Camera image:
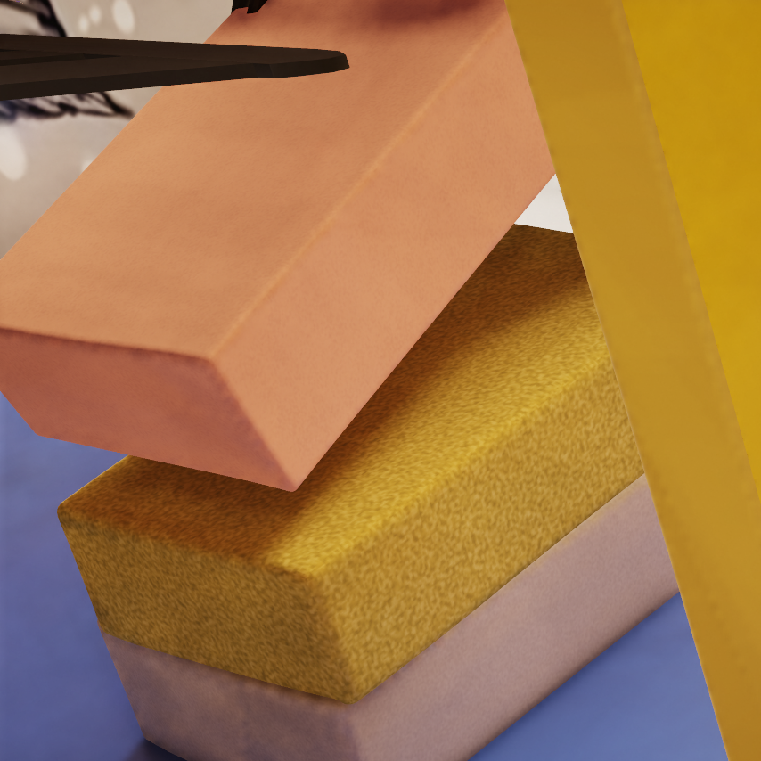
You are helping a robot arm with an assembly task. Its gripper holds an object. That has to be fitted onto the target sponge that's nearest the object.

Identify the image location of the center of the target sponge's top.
[392, 371]
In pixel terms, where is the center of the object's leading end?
[330, 265]
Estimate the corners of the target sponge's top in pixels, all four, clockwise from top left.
[38, 509], [464, 217], [733, 239], [300, 568]
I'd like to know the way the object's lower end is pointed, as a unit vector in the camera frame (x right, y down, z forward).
[0.44, 0.71, 0.56]
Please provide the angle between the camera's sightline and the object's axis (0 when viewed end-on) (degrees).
61
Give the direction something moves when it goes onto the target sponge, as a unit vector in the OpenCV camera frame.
[0.28, 0.86, 0.43]
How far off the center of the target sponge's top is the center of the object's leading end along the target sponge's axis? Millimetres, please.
21 mm
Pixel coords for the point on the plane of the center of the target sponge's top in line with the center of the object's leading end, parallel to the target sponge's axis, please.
[365, 370]
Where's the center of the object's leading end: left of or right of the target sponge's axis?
Left
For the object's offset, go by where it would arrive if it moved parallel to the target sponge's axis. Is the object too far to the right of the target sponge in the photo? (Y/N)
N
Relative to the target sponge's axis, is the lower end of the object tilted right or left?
Right
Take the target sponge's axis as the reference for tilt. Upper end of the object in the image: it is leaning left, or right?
left
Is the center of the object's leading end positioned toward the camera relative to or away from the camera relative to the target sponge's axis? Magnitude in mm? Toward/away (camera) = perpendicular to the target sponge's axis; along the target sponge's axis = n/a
4 mm away
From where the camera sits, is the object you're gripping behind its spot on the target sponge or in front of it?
Behind
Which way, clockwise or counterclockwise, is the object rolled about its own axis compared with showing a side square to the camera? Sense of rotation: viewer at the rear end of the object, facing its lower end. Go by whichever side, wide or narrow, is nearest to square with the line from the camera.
Counterclockwise
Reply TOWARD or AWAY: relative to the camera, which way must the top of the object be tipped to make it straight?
AWAY
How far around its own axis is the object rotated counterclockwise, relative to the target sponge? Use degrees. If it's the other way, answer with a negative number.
0
